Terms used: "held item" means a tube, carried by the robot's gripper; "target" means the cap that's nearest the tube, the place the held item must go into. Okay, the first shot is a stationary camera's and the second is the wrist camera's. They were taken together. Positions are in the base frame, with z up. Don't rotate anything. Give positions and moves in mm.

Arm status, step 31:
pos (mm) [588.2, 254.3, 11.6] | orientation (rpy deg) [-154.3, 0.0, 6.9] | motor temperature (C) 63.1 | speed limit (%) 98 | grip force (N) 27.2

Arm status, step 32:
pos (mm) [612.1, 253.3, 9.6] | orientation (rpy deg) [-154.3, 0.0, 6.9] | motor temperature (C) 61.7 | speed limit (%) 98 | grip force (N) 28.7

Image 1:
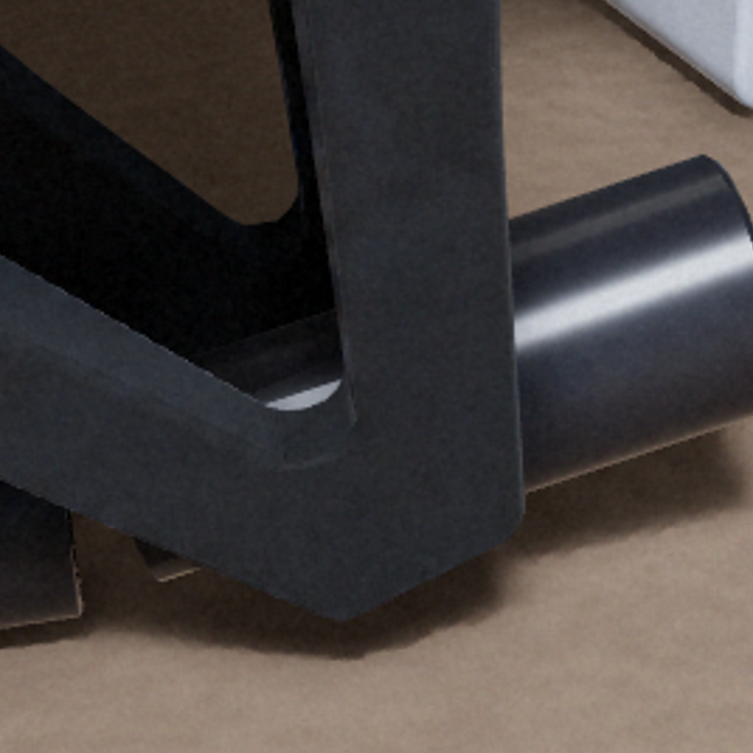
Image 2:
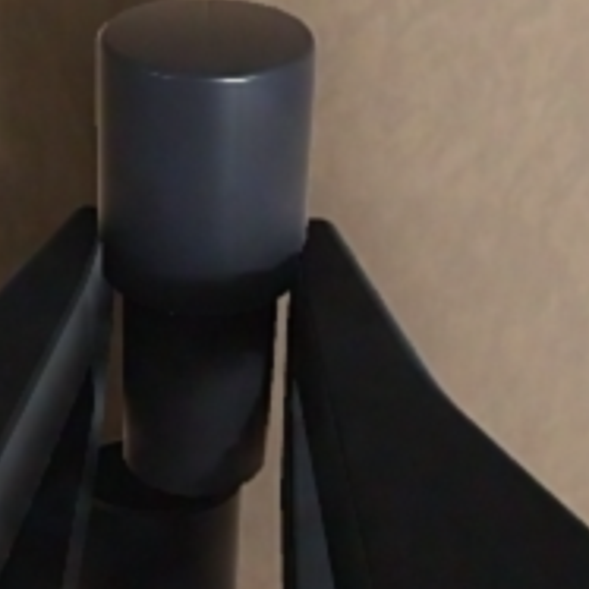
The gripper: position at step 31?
[588.2, 254.3, 11.6]
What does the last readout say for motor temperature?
61.7 C
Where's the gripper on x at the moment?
612.1 mm
